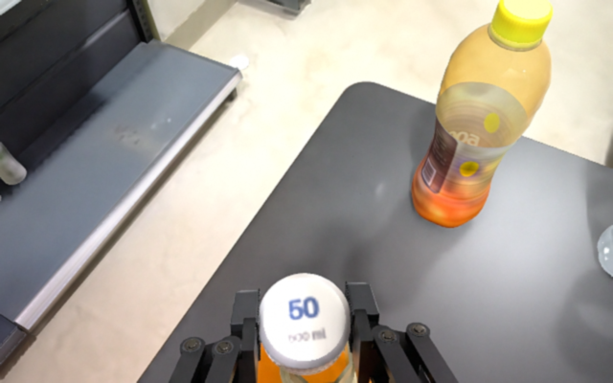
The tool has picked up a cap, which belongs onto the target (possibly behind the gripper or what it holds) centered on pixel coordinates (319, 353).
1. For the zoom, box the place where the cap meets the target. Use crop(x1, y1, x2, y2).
crop(230, 223, 390, 383)
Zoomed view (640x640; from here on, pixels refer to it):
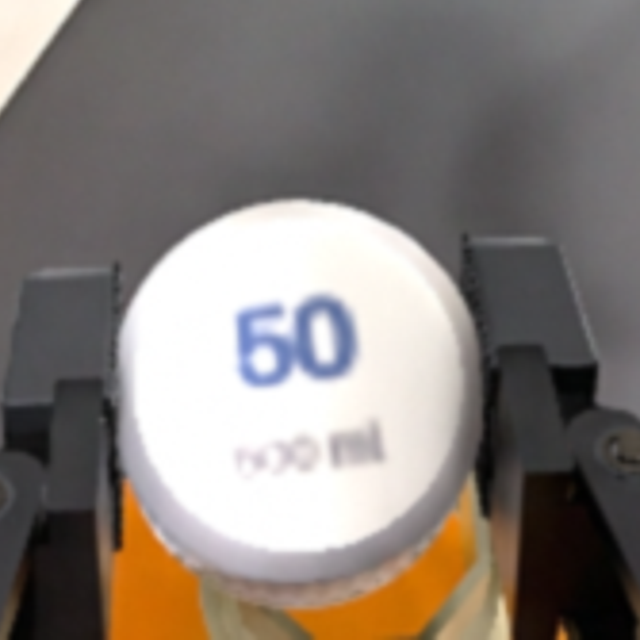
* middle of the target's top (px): [359, 520]
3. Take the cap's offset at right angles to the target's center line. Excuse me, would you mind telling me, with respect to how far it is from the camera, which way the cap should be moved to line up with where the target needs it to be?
Nearer the camera
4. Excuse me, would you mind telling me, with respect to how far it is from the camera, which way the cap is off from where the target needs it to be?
Too far from the camera
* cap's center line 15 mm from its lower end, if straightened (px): [293, 370]
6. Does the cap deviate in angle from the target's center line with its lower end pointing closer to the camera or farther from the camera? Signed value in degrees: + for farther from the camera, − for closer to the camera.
+7
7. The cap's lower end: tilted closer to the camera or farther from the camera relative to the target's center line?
farther
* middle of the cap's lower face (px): [297, 424]
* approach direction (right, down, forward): [0.02, 0.55, 0.83]
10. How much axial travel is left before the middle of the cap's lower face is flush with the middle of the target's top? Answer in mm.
Unclear from nearly end-on: probably 0 to 18 mm. A side view would help.
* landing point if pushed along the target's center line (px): [300, 461]
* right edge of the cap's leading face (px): [470, 420]
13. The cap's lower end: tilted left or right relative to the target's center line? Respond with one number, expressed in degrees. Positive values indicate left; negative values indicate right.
+1
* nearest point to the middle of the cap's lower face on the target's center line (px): [360, 485]
